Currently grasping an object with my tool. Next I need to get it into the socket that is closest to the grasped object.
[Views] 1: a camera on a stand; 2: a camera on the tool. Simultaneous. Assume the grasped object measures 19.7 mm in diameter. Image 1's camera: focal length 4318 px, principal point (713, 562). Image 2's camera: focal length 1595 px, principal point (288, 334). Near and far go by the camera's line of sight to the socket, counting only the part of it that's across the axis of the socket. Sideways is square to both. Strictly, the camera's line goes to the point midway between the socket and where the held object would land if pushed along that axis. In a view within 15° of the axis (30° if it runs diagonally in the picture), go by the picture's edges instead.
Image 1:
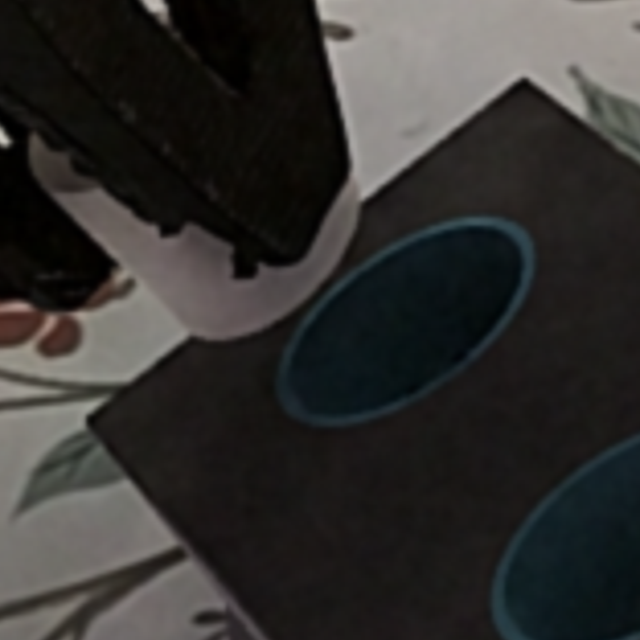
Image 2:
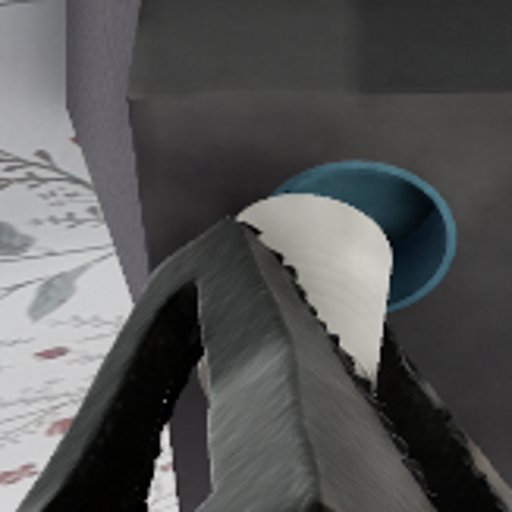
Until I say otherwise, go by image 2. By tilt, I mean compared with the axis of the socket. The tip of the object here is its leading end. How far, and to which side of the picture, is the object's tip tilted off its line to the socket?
7° to the right

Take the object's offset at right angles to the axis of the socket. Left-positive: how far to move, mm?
-5.5 mm

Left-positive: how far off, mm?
5.5 mm

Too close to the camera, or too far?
Too close.

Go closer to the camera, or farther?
Farther.

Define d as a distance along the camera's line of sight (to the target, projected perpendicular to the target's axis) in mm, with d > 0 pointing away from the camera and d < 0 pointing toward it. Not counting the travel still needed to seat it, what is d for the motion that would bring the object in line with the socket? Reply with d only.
6.9

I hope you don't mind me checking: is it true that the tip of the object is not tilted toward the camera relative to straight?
No

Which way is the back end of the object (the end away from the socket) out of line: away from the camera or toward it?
Away from the camera
